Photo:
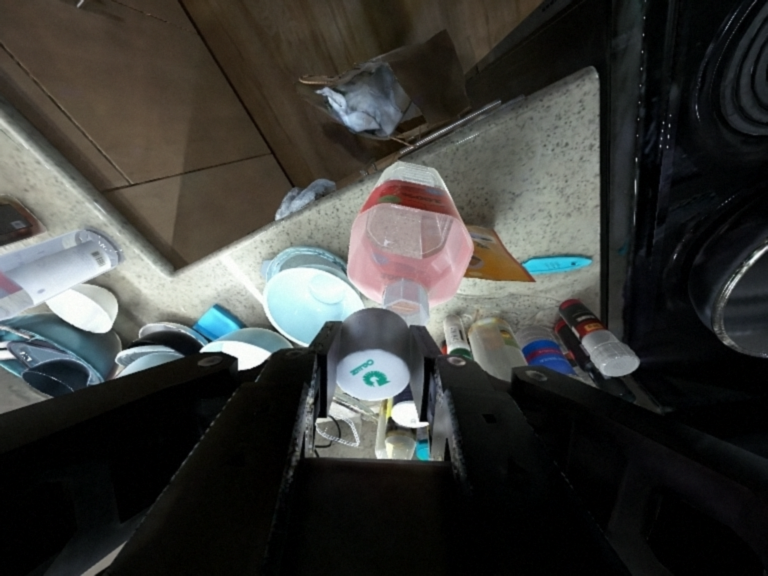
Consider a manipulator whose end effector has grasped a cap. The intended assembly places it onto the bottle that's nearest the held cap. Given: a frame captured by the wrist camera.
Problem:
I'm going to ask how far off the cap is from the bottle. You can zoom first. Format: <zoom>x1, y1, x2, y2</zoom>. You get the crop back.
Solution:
<zoom>290, 250, 470, 430</zoom>
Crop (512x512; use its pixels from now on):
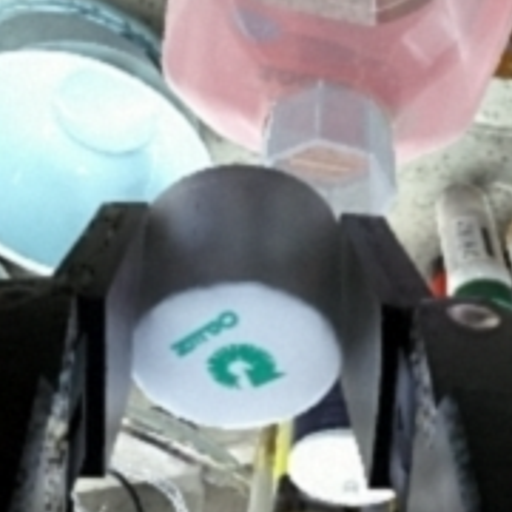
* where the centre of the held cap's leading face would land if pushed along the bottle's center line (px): (254, 170)
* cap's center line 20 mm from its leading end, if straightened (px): (222, 348)
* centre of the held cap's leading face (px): (240, 245)
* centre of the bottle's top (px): (323, 196)
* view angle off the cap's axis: 41°
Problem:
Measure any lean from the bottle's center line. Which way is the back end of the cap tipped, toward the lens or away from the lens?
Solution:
Toward the lens
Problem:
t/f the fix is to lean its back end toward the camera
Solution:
false
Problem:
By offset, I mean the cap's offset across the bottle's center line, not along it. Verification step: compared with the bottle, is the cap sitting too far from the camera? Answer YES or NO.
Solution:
NO
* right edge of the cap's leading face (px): (340, 250)
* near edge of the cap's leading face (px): (245, 162)
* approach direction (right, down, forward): [0.10, -0.56, 0.82]
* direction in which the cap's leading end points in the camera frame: [0.00, -0.50, 0.87]
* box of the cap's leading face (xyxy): [140, 162, 341, 316]
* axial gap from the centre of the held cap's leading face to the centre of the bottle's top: 19 mm
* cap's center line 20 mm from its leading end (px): (236, 342)
